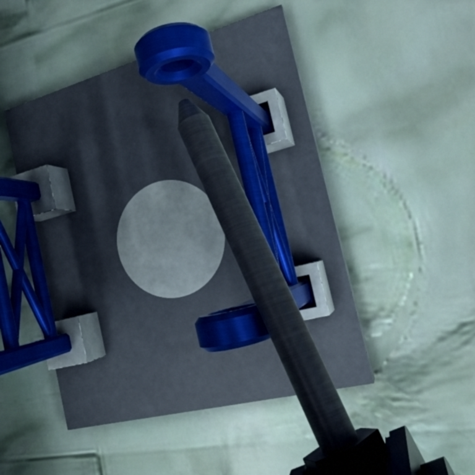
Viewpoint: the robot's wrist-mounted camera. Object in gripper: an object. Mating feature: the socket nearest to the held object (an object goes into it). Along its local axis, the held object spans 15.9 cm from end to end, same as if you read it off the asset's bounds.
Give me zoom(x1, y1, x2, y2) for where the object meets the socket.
zoom(70, 40, 250, 220)
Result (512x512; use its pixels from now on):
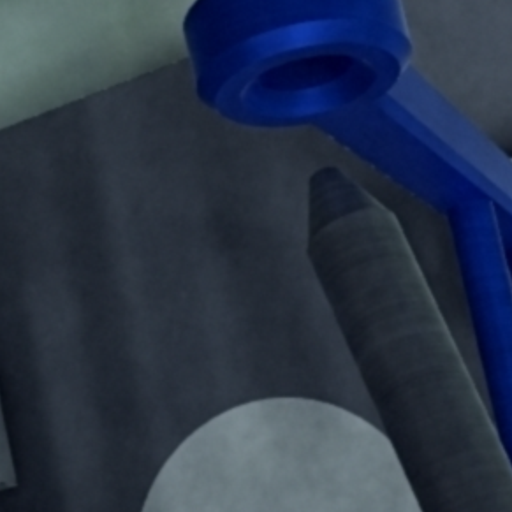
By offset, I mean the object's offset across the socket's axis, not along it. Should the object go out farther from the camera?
Yes
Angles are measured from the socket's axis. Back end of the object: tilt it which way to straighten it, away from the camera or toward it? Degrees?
Away from the camera, 10°
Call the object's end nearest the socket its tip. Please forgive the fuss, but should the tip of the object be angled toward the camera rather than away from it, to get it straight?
Yes
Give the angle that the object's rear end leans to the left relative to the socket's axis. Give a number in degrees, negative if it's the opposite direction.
-11
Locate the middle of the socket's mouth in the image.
(308, 87)
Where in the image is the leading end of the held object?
(323, 175)
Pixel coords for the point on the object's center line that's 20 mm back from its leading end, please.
(385, 309)
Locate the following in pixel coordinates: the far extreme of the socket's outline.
(314, 112)
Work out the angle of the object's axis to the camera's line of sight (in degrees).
61
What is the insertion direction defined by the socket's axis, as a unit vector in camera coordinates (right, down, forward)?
[-0.22, -0.97, 0.07]
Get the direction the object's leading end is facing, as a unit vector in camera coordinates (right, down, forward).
[-0.40, -0.89, 0.23]
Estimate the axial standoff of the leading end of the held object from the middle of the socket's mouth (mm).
12.2
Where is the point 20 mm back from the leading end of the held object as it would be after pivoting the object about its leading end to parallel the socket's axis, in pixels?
(358, 327)
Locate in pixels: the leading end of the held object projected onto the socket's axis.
(329, 178)
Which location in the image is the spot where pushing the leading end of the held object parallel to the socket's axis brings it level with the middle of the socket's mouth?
(302, 83)
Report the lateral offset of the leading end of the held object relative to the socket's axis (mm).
1.7
